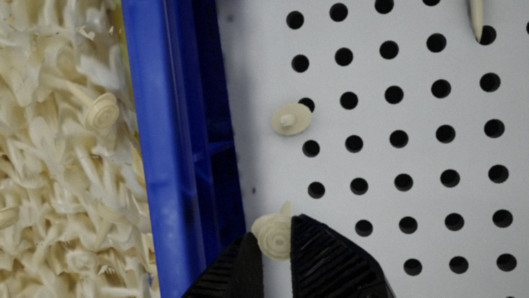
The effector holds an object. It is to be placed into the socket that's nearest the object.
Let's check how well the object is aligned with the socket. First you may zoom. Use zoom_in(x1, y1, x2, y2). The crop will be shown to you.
zoom_in(240, 140, 350, 250)
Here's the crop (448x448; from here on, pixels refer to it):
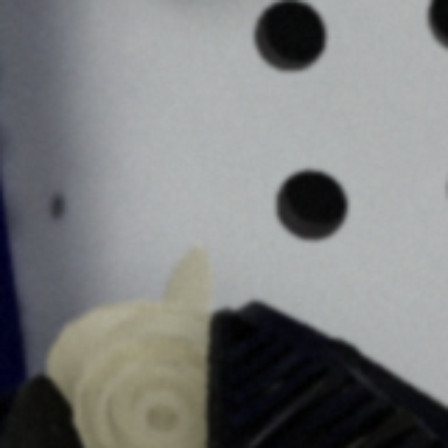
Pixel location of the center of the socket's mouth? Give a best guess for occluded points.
(311, 205)
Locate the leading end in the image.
(200, 241)
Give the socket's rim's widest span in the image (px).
72
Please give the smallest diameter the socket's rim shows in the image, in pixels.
69
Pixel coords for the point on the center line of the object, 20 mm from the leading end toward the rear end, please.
(182, 324)
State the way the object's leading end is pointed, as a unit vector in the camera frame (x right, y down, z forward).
[0.14, -0.32, 0.94]
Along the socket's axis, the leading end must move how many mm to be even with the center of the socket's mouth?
Can't tell exactly from nearly end-on: probably 51 to 80 mm. A side view would settle it.
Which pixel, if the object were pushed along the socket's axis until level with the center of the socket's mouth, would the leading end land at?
(270, 146)
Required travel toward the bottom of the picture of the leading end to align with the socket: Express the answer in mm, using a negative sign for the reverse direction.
+8.2
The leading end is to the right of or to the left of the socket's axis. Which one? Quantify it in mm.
6.0 mm left
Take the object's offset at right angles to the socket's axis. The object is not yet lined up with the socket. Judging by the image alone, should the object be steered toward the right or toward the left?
Toward the right
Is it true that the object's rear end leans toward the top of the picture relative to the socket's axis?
no
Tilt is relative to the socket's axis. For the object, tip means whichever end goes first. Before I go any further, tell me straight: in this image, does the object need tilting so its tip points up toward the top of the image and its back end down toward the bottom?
No
